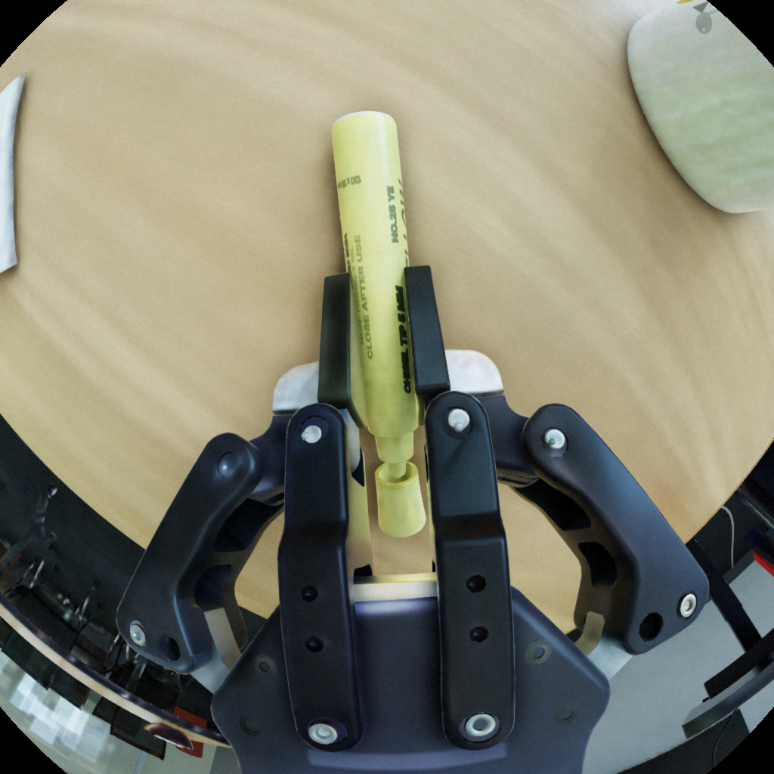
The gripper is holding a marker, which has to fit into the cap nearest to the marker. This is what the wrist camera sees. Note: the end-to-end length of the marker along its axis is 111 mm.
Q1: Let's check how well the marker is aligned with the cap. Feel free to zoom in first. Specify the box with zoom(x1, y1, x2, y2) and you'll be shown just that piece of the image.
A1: zoom(320, 390, 480, 550)
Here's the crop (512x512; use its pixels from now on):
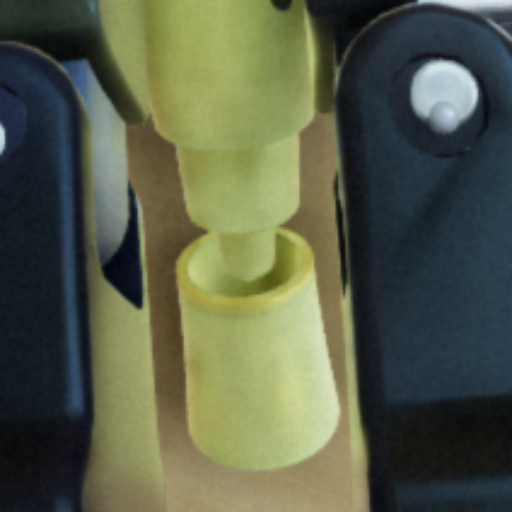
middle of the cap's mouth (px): (244, 262)
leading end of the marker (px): (250, 281)
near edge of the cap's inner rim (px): (248, 296)
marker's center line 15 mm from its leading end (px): (238, 154)
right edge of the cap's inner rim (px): (300, 255)
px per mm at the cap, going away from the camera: 5.3
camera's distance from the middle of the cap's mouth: 12.3 cm
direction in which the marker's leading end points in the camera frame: [0.09, 0.95, 0.31]
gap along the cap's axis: 2.6 mm
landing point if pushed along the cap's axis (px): (252, 300)
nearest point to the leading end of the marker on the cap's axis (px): (241, 243)
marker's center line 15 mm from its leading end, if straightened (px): (235, 159)
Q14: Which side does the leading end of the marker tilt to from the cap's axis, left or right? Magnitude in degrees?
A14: 1° left
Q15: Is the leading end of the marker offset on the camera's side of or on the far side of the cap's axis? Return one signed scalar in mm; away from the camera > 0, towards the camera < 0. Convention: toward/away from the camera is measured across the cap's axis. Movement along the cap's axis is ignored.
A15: -6.9
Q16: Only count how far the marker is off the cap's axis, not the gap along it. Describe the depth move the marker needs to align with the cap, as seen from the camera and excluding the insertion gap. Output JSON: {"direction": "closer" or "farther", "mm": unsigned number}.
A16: {"direction": "farther", "mm": 6.9}
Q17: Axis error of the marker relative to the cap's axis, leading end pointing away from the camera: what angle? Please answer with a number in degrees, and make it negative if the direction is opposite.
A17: -4
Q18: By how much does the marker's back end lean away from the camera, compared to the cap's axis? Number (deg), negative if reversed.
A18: 4
